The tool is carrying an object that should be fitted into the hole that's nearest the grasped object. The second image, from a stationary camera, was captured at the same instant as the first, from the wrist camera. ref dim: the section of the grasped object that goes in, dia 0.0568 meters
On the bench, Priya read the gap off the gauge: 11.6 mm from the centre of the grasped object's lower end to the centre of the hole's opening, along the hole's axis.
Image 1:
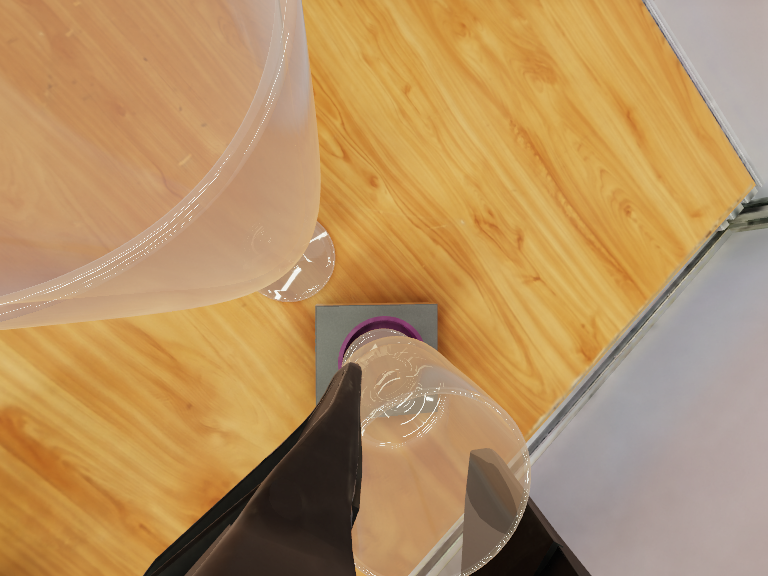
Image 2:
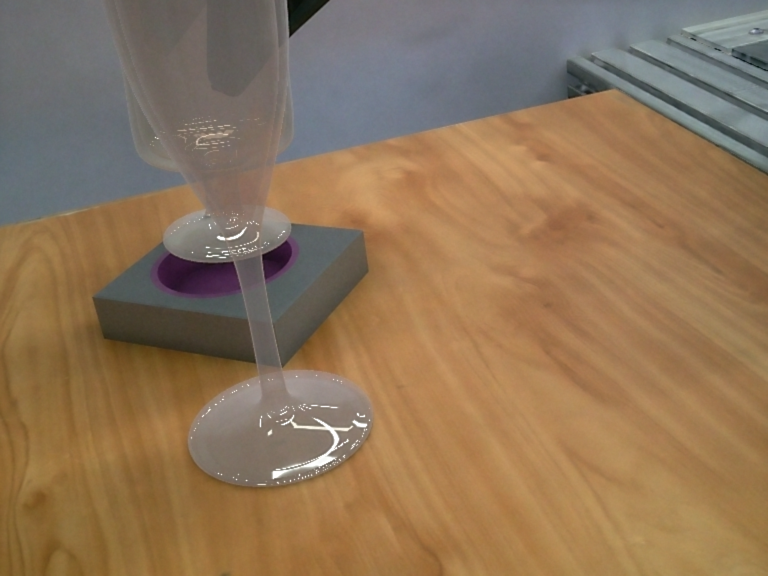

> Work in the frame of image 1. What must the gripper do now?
Tilt the object's tail end 2° right and 4° up in the image, pivoting on its leading end. Shift the object 3 mm right. Then slide it straight in.
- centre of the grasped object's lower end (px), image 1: [382, 367]
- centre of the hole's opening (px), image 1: [383, 361]
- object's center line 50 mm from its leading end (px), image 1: [396, 399]
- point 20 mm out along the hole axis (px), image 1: [389, 368]
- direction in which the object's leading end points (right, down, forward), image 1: [-0.15, -0.07, 0.99]
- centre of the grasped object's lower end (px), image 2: [228, 237]
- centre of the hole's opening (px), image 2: [224, 260]
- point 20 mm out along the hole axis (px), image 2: [216, 220]
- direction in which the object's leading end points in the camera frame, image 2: [0.05, 0.89, 0.45]
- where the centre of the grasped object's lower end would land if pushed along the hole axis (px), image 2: [232, 259]
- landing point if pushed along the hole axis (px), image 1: [379, 363]
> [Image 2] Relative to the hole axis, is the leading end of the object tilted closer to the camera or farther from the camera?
closer
